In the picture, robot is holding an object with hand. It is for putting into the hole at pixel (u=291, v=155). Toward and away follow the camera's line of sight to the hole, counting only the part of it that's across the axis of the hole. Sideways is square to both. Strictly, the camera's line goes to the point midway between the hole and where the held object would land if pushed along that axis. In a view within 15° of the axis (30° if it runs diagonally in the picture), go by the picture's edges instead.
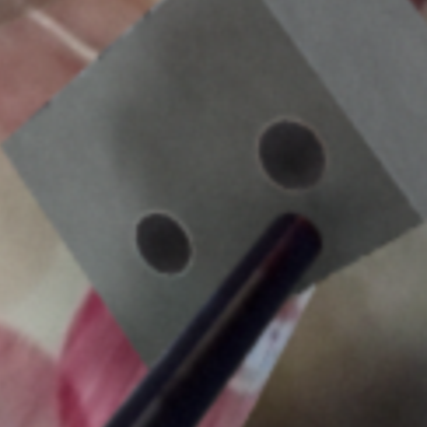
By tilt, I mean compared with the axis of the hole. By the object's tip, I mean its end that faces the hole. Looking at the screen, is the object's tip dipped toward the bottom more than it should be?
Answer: No
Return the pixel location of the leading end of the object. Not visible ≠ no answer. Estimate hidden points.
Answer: (296, 236)
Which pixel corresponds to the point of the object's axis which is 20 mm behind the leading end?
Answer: (239, 310)
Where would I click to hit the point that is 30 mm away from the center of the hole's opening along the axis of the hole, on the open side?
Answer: (187, 231)
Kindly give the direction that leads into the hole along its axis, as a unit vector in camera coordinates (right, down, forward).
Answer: [0.54, -0.25, 0.80]
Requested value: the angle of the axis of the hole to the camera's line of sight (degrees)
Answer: 32.5
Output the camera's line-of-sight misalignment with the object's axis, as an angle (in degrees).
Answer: 37.4
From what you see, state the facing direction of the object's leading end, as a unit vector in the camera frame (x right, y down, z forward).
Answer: [0.48, -0.35, 0.80]
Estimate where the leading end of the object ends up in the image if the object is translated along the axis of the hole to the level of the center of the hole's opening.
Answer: (310, 224)
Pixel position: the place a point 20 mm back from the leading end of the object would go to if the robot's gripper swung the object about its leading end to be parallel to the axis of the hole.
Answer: (230, 294)
